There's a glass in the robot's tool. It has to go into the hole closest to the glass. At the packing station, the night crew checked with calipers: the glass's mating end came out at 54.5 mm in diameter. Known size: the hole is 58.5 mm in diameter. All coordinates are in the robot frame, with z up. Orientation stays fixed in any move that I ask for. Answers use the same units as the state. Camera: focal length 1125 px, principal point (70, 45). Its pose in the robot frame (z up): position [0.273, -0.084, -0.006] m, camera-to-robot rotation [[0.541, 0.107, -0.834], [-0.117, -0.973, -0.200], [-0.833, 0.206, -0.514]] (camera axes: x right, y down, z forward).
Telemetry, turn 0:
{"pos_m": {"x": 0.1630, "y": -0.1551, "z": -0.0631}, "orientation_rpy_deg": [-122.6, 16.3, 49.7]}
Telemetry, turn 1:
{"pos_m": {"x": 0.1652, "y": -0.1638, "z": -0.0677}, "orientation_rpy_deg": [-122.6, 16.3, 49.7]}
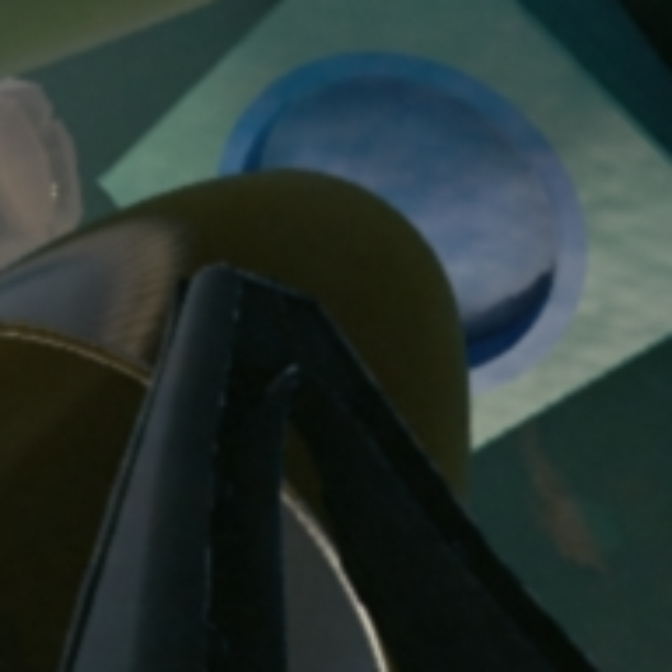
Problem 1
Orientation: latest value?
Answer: [-122.6, 16.3, 49.7]
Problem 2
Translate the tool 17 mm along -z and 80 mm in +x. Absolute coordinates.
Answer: {"x": 0.2452, "y": -0.1638, "z": -0.0847}
